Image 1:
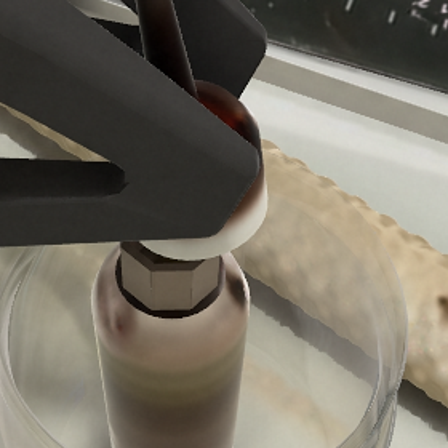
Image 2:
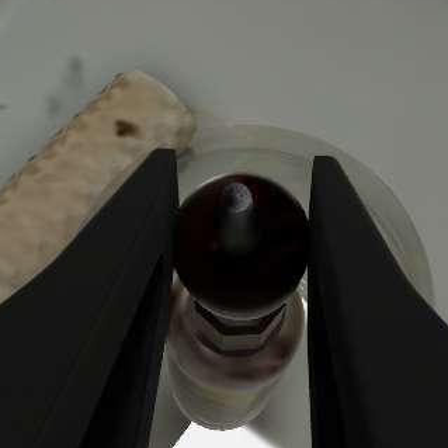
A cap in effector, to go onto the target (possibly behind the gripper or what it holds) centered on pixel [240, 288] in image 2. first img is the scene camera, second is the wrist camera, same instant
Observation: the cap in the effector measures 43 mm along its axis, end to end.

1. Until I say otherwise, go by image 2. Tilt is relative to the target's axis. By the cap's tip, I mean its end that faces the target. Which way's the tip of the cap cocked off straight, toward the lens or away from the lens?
Away
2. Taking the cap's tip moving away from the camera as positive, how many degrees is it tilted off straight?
11°
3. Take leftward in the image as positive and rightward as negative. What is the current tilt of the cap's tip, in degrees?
-2°
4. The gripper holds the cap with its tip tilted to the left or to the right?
The tip is tilted to the right.
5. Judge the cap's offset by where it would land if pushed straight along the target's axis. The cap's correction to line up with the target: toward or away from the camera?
Toward
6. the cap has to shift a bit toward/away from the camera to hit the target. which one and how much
toward, 4.0 mm
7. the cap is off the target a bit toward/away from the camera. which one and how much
away, 4.0 mm
